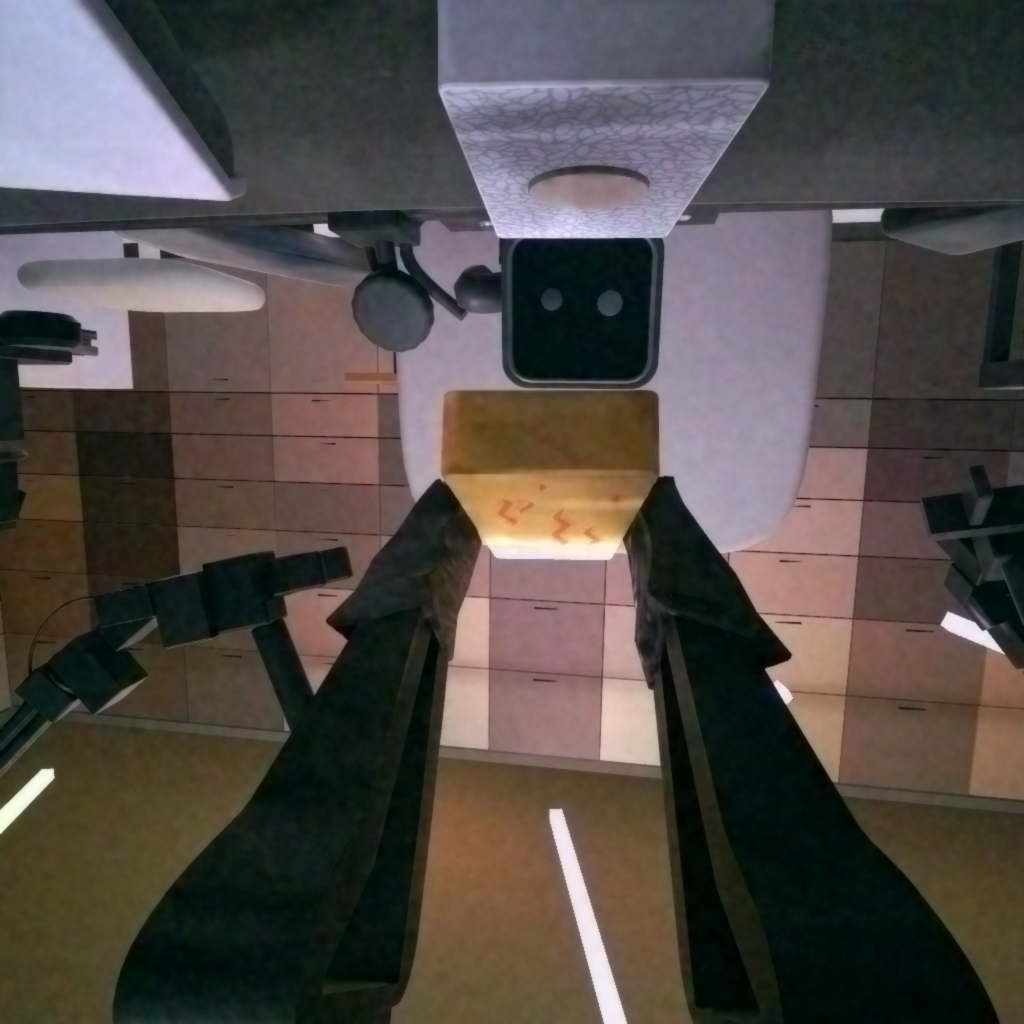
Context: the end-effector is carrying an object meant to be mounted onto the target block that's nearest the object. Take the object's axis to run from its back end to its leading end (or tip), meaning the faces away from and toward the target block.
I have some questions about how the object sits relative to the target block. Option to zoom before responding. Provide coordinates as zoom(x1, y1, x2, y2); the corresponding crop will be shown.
zoom(250, 0, 870, 620)
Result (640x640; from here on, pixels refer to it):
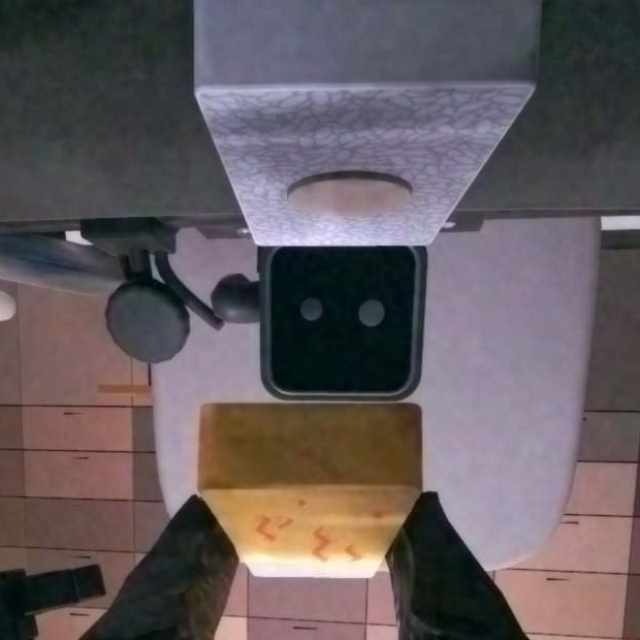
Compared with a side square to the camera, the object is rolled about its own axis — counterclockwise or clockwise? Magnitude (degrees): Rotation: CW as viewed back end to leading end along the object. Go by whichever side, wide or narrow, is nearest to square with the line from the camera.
0.7° counterclockwise
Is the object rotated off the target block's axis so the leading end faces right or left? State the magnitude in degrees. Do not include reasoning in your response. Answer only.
0.8° left
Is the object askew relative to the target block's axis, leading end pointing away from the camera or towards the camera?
away
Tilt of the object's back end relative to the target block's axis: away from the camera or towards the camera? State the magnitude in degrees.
19.7° towards
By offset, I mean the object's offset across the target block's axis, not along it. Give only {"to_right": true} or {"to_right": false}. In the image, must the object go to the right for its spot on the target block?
{"to_right": true}
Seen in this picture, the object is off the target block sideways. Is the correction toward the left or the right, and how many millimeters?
Toward the right, 4.9 mm
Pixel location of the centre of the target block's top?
[349, 199]
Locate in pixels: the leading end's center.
[311, 483]
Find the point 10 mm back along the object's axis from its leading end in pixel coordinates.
[310, 543]
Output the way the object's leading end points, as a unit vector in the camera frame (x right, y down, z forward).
[0.02, -0.98, 0.19]
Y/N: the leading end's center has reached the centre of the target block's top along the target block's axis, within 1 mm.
no
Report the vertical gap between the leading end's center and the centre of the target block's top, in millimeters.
43.5
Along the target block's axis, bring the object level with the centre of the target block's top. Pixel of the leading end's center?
[317, 200]
